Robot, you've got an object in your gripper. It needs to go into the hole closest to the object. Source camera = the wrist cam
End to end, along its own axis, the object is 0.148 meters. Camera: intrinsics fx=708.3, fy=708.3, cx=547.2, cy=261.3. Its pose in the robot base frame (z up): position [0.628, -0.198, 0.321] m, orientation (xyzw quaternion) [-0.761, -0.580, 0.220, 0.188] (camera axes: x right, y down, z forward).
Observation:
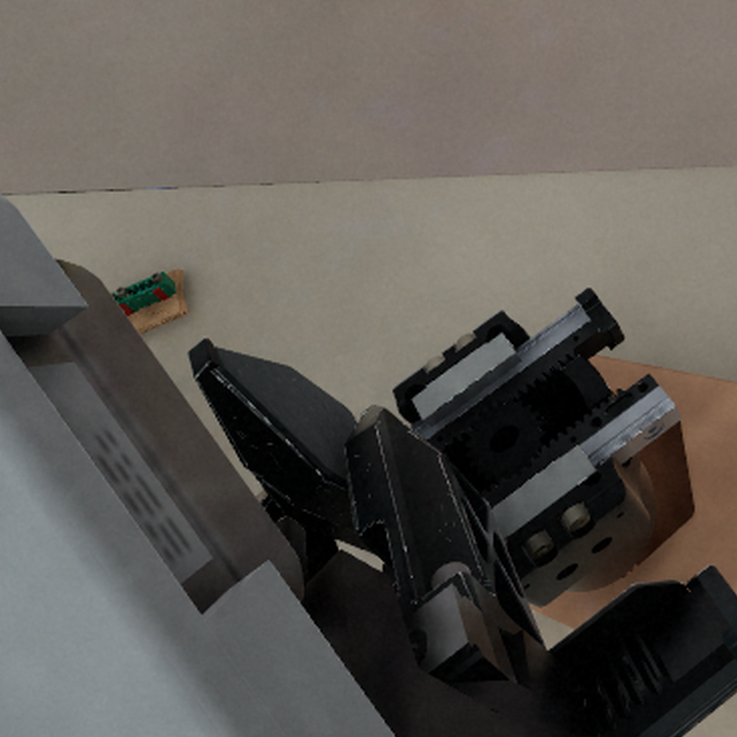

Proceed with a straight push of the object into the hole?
No. Tilt the object's back end 11 degrees toward the bottom of the picture and 10 degrees further from the camera, pivoting on its leading end. Shift the object 12.2 mm toward the top of the picture and 4.8 mm nearer to the camera. Then guide it straight in.
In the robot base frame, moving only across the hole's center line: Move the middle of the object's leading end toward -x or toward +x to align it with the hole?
-x
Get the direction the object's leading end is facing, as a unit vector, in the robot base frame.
[0.06, 0.19, -0.98]
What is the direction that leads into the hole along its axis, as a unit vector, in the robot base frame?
[0.00, 0.44, -0.90]
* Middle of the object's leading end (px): [581, 509]
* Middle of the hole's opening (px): [611, 477]
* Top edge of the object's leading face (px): [602, 437]
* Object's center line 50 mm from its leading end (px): [529, 461]
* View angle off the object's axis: 21 degrees
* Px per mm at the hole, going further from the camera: 2.7
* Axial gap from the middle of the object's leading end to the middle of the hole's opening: 6.2 mm
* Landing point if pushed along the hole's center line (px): [590, 511]
